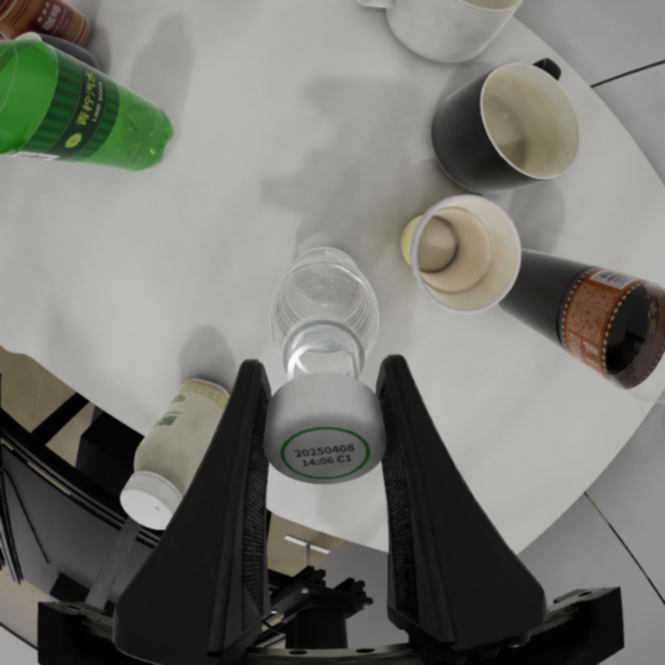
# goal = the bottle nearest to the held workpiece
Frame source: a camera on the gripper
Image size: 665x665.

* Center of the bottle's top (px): [323, 373]
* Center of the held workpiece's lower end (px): [324, 414]
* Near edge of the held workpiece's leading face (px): [324, 371]
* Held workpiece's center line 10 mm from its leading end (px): [325, 442]
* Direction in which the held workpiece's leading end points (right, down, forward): [-0.04, -0.55, 0.83]
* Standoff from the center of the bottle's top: 0.027 m
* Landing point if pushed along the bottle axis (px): [324, 372]

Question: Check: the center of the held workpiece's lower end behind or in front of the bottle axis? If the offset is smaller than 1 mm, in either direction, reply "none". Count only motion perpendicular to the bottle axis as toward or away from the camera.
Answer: none

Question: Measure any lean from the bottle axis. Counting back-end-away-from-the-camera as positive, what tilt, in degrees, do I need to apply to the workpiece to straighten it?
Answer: -14 degrees

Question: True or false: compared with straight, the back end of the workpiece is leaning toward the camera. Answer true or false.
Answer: false
